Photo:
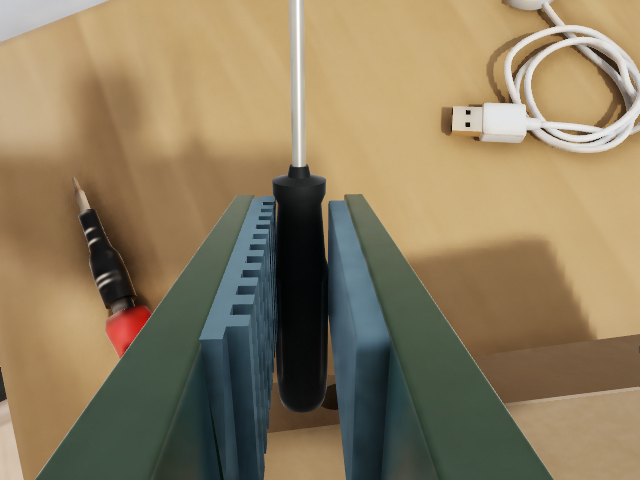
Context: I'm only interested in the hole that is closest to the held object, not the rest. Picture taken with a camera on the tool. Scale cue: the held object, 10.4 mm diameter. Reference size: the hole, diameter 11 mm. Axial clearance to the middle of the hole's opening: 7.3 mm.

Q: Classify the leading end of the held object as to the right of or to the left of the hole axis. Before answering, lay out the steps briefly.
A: Leading end at (302, 400), hole at (340, 395)
Gap along the axis ≈ 7.3 mm
Pushed straight in, it lands at (308, 430)
Its miss has a component of 37.4 px to the left
Scale that way ≈ 4.42 px/mm
Offset = 37.4 / 4.42 = 8.5 mm
Final answer: left

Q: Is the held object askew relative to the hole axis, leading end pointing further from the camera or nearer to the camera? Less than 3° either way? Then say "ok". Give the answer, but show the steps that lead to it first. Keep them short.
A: If it were straight, the held object would be seen about 58° from end-on
It's seen about 48° from end-on
Its rear end leans 58 - 48 = 10° nearer to the camera, so its leading end points further from the camera
Final answer: further

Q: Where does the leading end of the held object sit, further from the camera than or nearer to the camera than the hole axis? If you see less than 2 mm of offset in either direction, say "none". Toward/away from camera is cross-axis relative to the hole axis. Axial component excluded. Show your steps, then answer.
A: Leading end at (302, 400), hole at (340, 395)
Gap along the axis ≈ 7.3 mm
Pushed straight in, it lands at (308, 430)
Its miss has a component of 27.3 px nearer to the camera
Scale that way ≈ 2.65 px/mm
Offset = 27.3 / 2.65 = 10.3 mm
Final answer: nearer

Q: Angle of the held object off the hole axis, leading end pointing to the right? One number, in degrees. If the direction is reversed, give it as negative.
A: -9

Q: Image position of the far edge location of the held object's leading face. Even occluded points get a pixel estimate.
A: (301, 385)

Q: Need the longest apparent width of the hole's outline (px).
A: 46 px

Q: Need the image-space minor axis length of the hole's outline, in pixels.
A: 26 px

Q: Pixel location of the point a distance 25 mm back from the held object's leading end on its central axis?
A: (300, 296)

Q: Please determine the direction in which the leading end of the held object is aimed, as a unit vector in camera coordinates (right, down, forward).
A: [0.00, 0.93, 0.38]

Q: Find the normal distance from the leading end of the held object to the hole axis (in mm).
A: 13.3 mm
